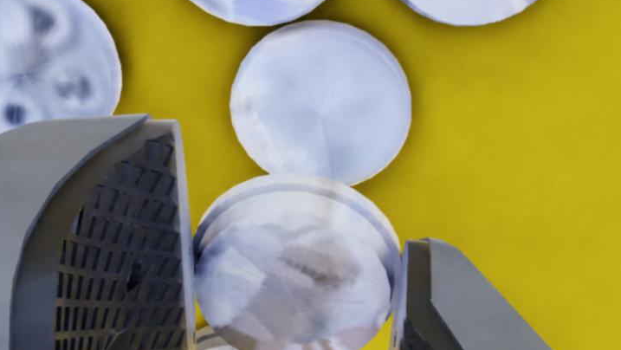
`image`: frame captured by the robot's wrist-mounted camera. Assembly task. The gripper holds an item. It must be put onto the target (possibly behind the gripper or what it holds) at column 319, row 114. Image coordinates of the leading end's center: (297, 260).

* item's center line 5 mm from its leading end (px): (293, 286)
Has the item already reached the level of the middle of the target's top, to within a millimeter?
no
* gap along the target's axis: 22.0 mm
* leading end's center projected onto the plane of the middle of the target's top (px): (312, 168)
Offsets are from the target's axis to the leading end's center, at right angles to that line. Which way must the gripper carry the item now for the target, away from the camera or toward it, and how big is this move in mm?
Toward the camera, 9.1 mm.
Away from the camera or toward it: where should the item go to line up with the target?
Toward it
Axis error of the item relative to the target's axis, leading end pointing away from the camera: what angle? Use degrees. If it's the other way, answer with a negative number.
1
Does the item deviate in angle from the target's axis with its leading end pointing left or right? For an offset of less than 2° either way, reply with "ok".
ok
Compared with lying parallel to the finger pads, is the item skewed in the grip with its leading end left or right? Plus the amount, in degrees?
right, 4°
